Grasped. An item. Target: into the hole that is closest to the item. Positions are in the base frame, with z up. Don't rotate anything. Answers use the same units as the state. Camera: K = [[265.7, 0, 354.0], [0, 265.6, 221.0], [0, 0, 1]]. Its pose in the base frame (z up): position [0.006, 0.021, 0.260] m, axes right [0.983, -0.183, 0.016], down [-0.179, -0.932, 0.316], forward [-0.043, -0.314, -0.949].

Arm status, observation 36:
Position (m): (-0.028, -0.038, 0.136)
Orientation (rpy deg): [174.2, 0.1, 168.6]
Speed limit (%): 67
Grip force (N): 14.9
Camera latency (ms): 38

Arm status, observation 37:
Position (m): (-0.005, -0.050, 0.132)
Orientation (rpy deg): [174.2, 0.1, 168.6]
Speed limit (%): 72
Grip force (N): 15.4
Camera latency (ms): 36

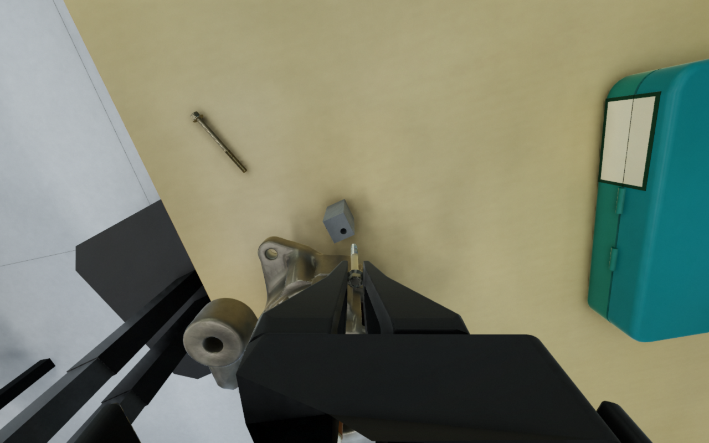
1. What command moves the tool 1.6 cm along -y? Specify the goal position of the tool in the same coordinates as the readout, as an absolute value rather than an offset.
(-0.005, -0.066, 0.132)
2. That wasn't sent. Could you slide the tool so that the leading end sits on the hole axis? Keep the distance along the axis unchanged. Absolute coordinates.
(-0.013, -0.046, 0.132)
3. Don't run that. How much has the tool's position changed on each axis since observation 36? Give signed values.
(0.023, -0.012, -0.004)
